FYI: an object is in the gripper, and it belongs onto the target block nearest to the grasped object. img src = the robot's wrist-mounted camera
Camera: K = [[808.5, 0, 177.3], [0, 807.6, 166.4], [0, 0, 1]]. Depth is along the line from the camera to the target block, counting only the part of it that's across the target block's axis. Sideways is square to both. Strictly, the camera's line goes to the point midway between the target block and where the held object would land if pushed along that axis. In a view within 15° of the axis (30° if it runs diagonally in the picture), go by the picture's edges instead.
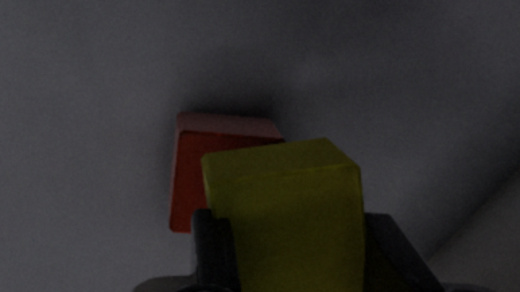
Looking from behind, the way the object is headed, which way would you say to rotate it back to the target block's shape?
Clockwise.

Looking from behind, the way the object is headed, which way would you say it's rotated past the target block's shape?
Counterclockwise.

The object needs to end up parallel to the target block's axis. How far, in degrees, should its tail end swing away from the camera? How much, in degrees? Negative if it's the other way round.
1.3

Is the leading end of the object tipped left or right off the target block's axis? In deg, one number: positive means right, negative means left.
-1.1

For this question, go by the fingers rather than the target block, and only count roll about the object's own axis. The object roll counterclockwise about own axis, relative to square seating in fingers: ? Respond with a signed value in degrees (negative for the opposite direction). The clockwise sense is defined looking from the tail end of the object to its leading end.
9.4

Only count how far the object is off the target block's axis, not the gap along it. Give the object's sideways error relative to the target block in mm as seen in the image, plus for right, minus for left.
+9 mm

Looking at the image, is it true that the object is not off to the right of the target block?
No

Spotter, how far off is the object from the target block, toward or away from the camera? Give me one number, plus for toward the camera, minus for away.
+1 mm

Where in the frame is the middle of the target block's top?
(227, 186)

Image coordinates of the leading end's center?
(272, 206)

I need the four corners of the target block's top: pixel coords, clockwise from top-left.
(178, 129), (287, 139), (274, 241), (168, 233)

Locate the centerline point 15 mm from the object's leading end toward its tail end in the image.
(282, 225)

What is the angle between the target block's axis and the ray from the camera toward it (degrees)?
16.8

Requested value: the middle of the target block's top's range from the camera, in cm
22.1 cm

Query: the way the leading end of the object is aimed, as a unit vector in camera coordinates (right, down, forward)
[-0.03, -0.23, 0.97]

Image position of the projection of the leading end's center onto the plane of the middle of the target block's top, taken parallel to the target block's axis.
(256, 172)

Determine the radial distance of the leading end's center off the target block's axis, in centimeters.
0.9
